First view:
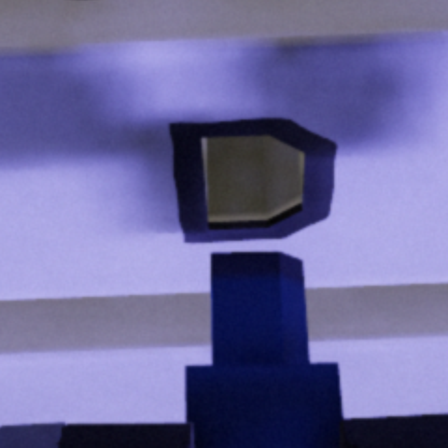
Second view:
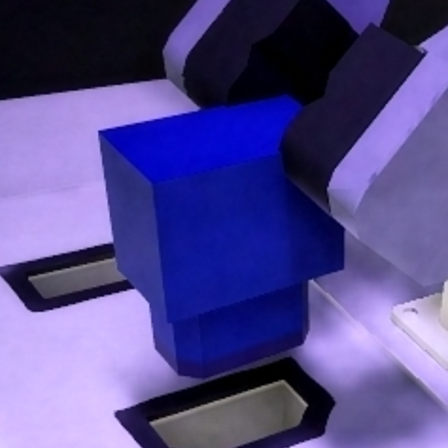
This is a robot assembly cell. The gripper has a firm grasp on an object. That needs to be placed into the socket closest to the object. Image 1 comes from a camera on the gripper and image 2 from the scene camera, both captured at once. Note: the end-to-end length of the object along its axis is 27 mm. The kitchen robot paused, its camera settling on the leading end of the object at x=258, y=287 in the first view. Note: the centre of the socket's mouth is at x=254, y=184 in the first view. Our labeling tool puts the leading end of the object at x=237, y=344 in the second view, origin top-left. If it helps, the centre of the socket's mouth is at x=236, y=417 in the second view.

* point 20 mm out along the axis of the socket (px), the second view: x=235, y=278

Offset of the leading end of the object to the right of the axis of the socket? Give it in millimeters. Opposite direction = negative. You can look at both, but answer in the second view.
0.2
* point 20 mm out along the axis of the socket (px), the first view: x=262, y=388
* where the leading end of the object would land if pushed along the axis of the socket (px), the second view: x=238, y=416
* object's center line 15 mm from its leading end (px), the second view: x=230, y=233

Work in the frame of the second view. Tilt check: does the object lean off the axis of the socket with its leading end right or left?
right

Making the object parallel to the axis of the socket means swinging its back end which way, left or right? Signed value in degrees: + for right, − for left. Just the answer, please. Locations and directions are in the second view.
2.8

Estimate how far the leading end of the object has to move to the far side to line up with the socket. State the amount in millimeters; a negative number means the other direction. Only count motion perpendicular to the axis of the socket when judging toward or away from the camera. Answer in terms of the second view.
-0.1
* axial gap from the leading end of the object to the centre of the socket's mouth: 10.8 mm
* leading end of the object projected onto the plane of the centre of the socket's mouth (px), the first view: x=253, y=183

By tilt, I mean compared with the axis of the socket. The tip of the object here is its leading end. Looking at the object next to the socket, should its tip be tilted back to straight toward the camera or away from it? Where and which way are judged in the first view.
Its tip should be tilted back away from the camera.
